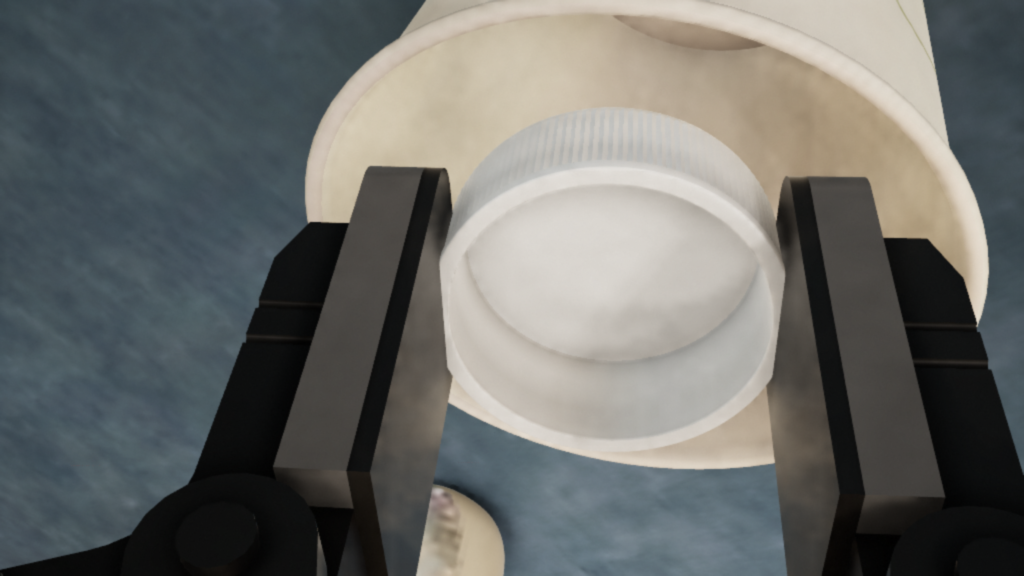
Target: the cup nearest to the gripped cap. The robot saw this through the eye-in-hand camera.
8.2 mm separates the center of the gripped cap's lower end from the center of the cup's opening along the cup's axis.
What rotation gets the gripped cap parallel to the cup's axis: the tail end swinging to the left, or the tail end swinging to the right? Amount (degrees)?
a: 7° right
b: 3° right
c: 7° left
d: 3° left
c
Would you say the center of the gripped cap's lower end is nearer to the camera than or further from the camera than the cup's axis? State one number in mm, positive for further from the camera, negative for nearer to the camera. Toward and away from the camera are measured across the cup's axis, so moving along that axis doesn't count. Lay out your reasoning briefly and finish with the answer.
Leading end at (611, 239), cup at (625, 278)
Gap along the axis ≈ 8.2 mm
Pushed straight in, it lands at (626, 183)
Its miss has a component of 92.8 px nearer to the camera
Scale that way ≈ 6.51 px/mm
Offset = 92.8 / 6.51 = 14.3 mm
=> -14.3
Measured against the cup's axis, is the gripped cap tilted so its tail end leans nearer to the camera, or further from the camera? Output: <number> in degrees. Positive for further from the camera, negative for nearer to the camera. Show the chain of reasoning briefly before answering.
Leading end at (611, 239)
10 mm back along its center line: (609, 301)
If it were straight, that would be at (592, 315)
The difference has a component of 15.0 px nearer to the camera
At about 7.01 px/mm, that's 15.0 / 7.01 = 2.1 mm
Its tail end leans asin(2.1 / 10) = 12° that way, so its leading end points further from the camera
=> -12
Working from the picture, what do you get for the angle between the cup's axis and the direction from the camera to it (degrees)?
48
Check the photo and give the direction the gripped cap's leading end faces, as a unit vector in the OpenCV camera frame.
[0.09, -0.60, 0.80]
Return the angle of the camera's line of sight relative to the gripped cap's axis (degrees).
35
